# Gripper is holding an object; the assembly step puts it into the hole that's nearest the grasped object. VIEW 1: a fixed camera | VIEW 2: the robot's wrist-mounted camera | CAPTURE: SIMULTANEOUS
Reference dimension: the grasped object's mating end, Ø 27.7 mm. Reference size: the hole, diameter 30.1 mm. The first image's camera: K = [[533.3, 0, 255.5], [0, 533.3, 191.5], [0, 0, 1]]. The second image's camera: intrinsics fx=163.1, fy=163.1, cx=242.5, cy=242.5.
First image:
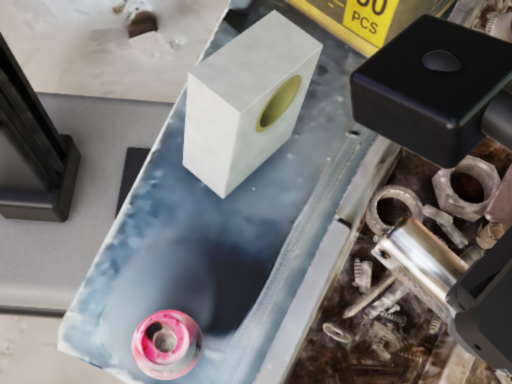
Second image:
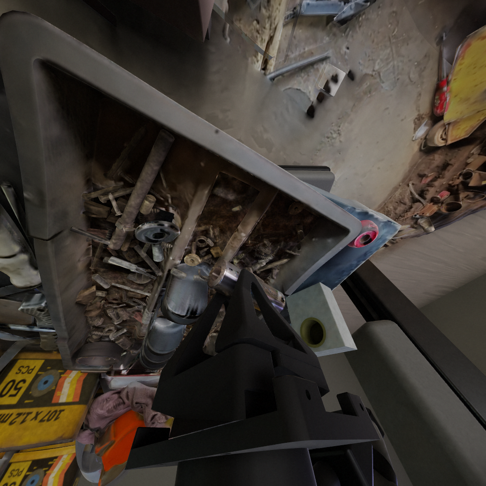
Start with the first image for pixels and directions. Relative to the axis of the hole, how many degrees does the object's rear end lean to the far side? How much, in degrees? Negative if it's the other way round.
0.7

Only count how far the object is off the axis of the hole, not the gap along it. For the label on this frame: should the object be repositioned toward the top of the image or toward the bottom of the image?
Top

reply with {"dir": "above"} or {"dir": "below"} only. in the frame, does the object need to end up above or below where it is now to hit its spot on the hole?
{"dir": "above"}

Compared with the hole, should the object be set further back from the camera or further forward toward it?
Further forward

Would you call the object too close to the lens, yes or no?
No
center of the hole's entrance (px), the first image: (278, 104)
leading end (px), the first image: (388, 231)
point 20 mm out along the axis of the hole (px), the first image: (308, 127)
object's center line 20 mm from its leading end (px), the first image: (420, 259)
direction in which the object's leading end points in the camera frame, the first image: [-0.72, -0.67, 0.20]
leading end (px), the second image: (275, 303)
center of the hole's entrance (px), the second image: (312, 331)
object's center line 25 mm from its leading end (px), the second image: (260, 295)
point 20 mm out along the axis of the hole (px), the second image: (303, 329)
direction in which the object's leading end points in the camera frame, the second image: [0.73, 0.49, 0.48]
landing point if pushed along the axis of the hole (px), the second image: (315, 319)
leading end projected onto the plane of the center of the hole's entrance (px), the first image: (261, 130)

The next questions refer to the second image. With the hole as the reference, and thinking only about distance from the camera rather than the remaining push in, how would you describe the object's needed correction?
Further from the camera

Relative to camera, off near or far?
Near
